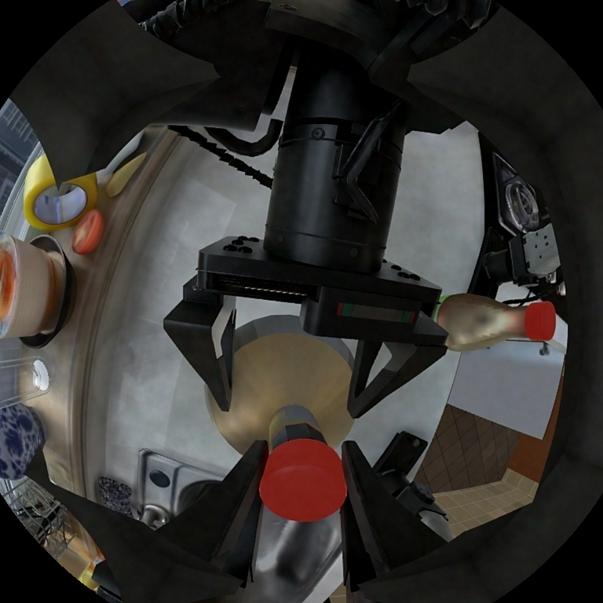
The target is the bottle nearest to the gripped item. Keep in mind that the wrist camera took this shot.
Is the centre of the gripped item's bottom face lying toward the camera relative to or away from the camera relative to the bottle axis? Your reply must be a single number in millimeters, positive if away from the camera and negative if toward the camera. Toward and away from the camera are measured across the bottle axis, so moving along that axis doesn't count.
0.0
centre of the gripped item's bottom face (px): (304,467)
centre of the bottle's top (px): (302,461)
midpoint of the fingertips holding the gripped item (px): (304,449)
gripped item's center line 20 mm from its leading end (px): (302,497)
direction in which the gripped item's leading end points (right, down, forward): [0.03, 0.03, 1.00]
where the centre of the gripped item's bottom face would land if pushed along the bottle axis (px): (302,461)
